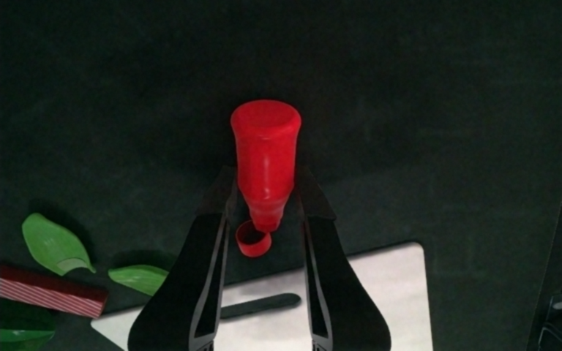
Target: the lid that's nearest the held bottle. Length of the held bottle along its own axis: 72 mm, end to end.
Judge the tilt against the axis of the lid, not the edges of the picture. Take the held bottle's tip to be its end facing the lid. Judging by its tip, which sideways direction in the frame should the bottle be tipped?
Right

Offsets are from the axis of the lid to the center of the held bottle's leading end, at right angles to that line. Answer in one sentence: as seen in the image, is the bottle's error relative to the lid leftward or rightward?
Its error is rightward.

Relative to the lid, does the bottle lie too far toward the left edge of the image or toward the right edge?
It lies too far toward the right edge.
